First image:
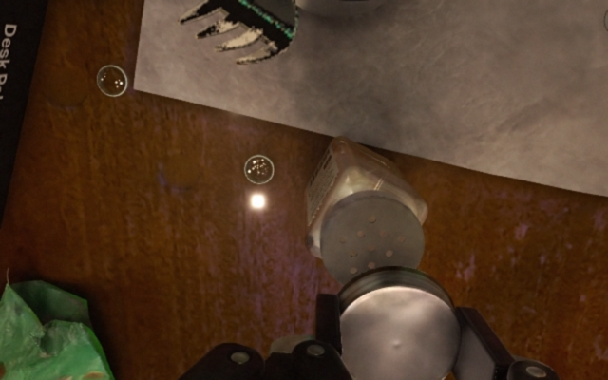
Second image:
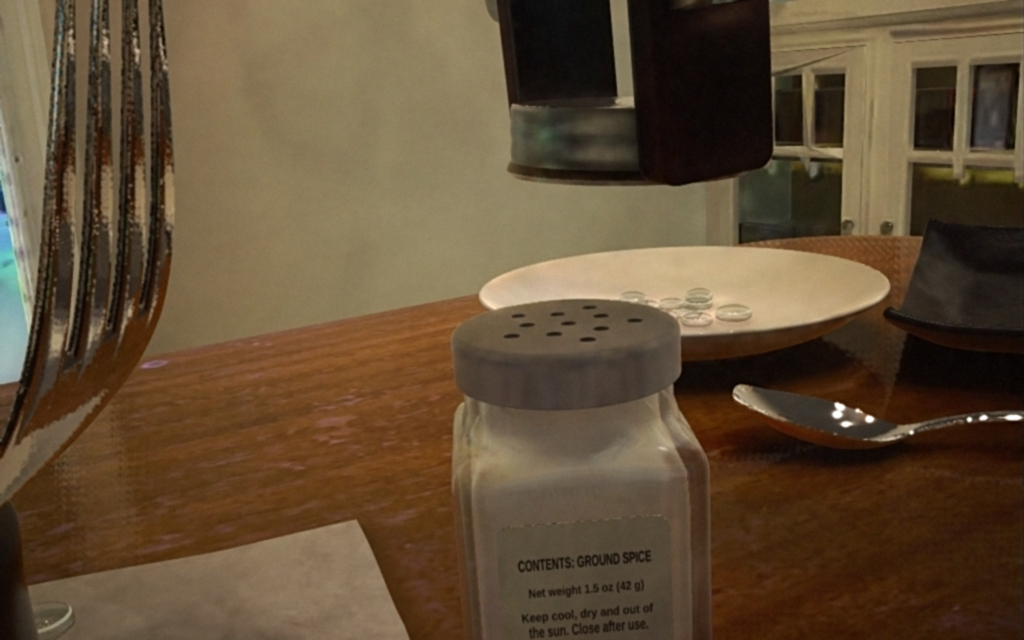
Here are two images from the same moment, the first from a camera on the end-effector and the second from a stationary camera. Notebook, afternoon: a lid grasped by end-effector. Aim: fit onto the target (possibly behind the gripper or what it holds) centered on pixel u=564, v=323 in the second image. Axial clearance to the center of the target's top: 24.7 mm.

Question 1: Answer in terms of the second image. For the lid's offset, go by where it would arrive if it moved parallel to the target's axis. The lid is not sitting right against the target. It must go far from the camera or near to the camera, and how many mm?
Near to the camera, by 13.2 mm.
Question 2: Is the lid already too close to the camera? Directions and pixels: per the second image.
No
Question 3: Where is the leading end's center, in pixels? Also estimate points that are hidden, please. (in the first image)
(391, 322)
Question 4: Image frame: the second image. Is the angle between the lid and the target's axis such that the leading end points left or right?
left
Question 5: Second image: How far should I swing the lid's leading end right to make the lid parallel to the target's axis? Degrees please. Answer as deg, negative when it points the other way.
+2
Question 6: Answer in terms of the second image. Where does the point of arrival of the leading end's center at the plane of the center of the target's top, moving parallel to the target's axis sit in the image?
(631, 302)
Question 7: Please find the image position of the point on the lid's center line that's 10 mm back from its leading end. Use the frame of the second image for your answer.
(627, 115)
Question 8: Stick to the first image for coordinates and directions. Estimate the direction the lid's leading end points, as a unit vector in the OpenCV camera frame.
[0.03, -0.30, 0.95]
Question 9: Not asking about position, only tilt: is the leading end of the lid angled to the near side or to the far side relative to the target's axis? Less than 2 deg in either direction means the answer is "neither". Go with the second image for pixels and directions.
neither
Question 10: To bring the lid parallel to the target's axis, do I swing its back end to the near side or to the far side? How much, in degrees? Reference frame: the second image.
0 deg
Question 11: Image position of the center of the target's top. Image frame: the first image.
(372, 246)
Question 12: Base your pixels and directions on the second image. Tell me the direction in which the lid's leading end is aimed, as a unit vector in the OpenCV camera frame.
[0.02, 0.97, 0.26]
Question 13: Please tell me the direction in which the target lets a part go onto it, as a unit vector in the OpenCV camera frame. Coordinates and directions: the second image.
[0.07, 0.97, 0.25]
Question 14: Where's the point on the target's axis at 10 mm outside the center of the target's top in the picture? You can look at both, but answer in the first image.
(376, 257)
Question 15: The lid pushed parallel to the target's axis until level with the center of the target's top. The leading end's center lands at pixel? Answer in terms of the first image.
(380, 288)
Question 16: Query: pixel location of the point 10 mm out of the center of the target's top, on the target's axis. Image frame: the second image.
(561, 268)
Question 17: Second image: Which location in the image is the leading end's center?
(626, 171)
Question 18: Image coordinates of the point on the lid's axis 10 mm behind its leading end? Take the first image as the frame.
(395, 339)
